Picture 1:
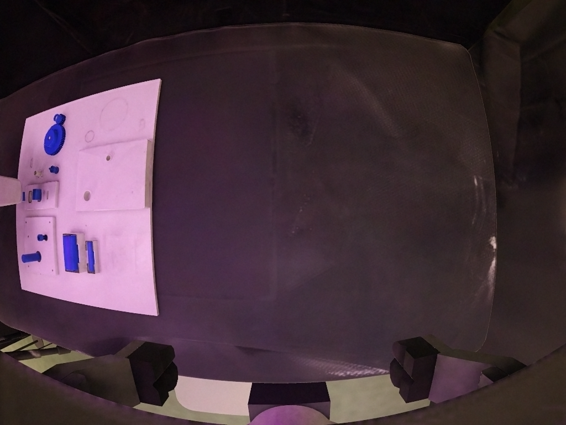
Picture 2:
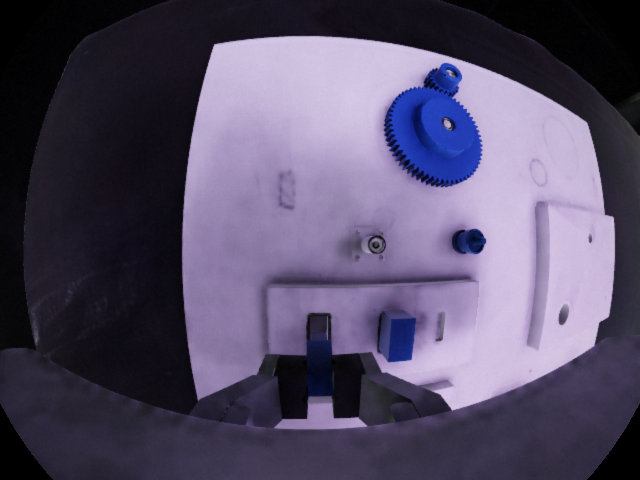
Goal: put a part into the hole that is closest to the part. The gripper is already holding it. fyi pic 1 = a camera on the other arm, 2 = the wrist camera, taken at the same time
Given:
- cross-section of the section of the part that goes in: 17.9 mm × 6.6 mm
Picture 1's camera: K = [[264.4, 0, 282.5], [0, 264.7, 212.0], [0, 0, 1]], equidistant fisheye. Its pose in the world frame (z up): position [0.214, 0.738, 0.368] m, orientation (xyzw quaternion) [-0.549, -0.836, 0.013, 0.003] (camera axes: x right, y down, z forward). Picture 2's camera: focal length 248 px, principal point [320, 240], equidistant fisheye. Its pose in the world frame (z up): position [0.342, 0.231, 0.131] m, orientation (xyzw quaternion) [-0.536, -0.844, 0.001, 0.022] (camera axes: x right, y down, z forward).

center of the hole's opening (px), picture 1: [30, 196]
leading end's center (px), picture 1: [24, 196]
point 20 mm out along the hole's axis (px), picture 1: [23, 196]
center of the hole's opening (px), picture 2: [318, 336]
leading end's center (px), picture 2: [319, 350]
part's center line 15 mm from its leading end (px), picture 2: [320, 369]
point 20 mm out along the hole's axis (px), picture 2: [320, 352]
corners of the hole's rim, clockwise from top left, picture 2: [309, 316], [328, 316], [327, 354], [309, 354]
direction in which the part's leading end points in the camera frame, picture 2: [-0.02, -0.07, 1.00]
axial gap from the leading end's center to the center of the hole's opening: 16 mm
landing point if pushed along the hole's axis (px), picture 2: [318, 336]
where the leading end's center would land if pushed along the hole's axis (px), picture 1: [30, 197]
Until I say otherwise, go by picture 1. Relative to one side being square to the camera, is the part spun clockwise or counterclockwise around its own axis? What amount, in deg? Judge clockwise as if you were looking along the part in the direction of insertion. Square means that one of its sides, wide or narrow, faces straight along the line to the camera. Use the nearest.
Unclear from this view: somewhere between 23° clockwise and 28° counterclockwise. A closer look or another angle would help.
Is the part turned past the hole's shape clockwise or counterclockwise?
counterclockwise
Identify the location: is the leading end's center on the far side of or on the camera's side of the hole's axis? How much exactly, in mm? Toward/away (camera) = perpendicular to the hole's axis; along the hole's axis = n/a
0 mm
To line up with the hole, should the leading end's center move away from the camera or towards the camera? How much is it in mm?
0 mm
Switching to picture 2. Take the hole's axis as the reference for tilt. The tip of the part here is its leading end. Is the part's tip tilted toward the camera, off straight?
Yes.
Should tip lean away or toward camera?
away
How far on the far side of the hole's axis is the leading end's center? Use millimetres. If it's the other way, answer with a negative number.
0
